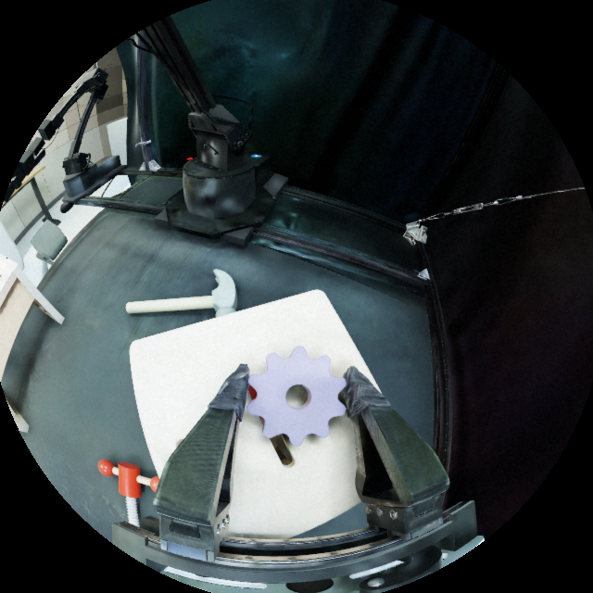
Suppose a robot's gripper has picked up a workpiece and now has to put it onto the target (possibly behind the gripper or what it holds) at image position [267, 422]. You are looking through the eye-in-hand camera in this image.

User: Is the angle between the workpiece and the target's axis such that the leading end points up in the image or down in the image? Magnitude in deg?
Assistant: Up, 12 degrees
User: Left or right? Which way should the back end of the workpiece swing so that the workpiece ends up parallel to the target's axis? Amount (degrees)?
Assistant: Right, 1 degree
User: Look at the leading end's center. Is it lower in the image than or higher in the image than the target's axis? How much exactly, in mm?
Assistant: Higher, 15.3 mm
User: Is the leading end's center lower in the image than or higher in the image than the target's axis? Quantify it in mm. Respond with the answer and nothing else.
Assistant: Higher, 15.3 mm
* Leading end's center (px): (296, 396)
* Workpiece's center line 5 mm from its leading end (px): (297, 396)
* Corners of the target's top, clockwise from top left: (127, 341), (322, 287), (417, 459), (204, 560)
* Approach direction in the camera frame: [-0.18, 0.56, 0.81]
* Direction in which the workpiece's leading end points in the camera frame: [-0.15, 0.38, 0.91]
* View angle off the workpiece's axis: 10 degrees
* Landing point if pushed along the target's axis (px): (293, 397)
